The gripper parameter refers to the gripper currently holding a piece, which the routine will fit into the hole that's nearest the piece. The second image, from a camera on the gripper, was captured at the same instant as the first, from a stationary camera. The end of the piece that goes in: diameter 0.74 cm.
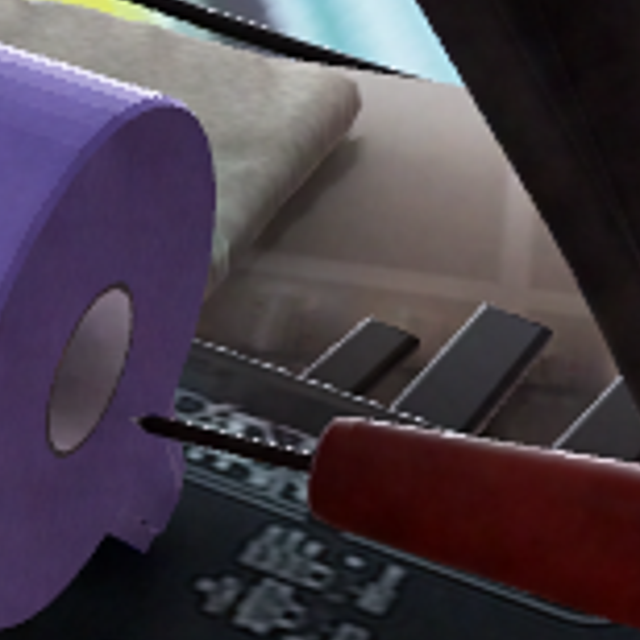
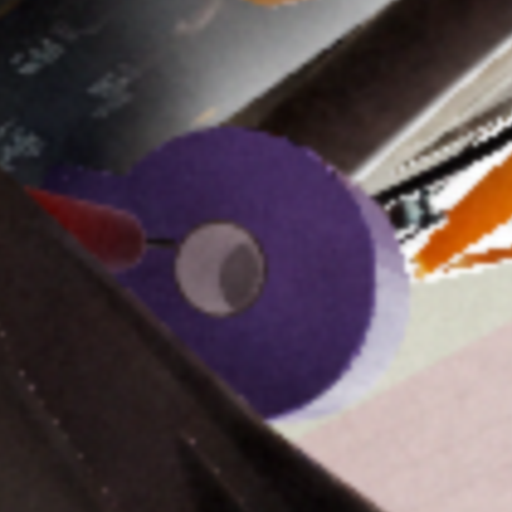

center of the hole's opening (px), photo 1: (90, 370)
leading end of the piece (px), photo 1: (130, 418)
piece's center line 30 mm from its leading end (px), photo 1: (579, 532)
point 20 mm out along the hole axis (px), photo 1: (374, 475)
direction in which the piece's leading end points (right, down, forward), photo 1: [-0.90, -0.22, 0.37]
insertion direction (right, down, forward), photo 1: [-0.84, -0.32, 0.44]
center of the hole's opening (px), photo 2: (218, 268)
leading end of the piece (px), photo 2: (175, 243)
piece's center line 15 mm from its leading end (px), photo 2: (114, 240)
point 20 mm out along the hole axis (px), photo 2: (152, 248)
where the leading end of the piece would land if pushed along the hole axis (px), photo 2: (181, 245)
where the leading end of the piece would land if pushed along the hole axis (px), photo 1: (104, 409)
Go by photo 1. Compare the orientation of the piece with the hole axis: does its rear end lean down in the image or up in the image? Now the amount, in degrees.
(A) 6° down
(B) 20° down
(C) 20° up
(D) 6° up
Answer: D
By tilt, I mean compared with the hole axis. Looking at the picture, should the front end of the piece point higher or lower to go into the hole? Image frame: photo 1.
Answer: higher
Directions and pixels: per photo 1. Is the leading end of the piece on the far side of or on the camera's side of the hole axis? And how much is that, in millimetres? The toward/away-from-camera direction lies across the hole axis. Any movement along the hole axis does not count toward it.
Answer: far side, 5.3 mm
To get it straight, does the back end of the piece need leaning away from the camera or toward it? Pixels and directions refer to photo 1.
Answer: Toward the camera
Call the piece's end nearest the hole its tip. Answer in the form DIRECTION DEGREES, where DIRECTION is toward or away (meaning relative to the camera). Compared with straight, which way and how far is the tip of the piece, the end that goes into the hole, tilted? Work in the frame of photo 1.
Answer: toward 4
